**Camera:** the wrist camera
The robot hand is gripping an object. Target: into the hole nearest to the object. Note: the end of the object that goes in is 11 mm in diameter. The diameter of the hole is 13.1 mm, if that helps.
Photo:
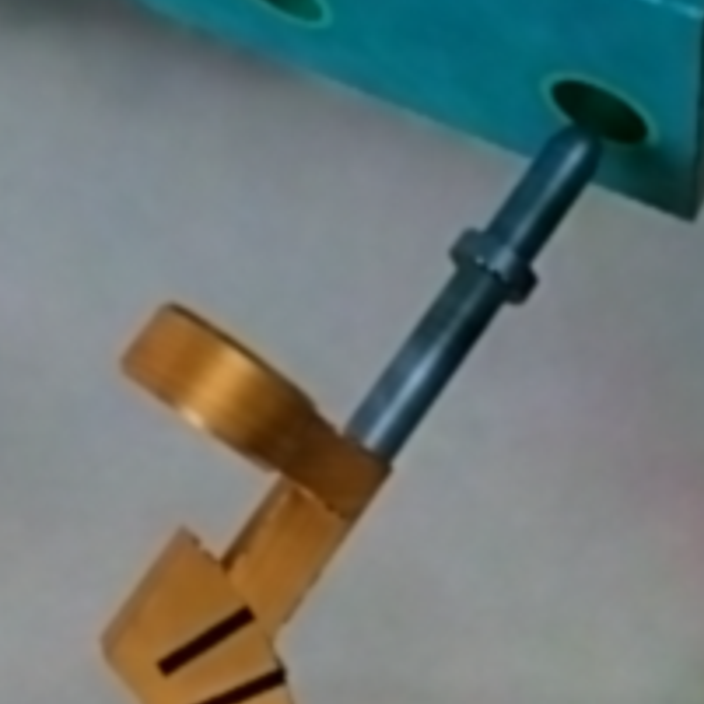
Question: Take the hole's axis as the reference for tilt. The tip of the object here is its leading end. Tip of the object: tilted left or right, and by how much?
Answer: Right by 8°
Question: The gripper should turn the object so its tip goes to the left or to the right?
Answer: So the tip goes to the left.
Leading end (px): [586, 136]
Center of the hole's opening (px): [599, 112]
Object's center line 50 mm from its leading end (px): [349, 471]
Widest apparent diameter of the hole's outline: 107 px
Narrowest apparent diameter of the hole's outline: 44 px
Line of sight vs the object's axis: 68°
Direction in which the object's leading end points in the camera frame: [0.56, -0.81, 0.14]
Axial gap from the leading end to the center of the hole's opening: 3.4 mm
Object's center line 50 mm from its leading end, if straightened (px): [401, 501]
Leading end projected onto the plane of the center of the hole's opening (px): [598, 112]
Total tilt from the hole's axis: 8°
